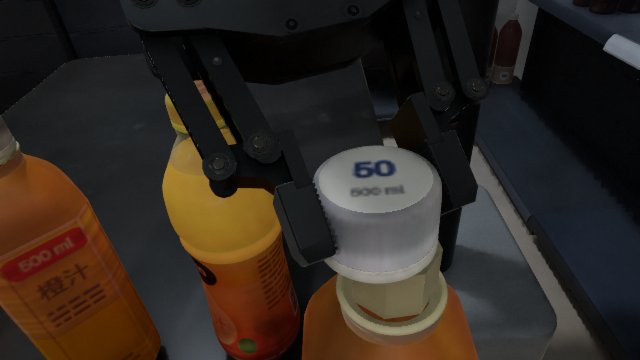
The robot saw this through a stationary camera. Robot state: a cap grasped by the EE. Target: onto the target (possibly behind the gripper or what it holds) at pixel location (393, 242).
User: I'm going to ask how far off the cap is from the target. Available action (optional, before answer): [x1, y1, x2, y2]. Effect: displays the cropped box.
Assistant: [200, 130, 430, 360]
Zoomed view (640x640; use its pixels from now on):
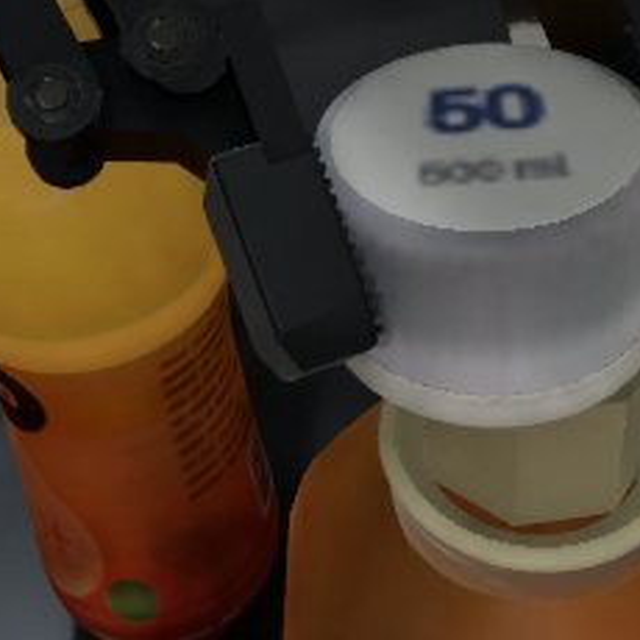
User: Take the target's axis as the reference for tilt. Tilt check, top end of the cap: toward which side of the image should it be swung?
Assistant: Right
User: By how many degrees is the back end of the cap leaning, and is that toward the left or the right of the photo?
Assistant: 1.7°, toward the left.
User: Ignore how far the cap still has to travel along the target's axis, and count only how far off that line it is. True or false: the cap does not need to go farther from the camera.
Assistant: False
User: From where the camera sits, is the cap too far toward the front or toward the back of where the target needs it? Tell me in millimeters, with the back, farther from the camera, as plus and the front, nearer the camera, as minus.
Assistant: -1.2 mm
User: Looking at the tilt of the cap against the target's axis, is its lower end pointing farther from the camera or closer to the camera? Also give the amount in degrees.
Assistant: closer, 1.0°
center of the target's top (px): (537, 313)
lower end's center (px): (490, 299)
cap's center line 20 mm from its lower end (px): (486, 135)
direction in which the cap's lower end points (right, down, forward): [0.10, 0.81, 0.58]
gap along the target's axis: 2.8 mm
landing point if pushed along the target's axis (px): (490, 319)
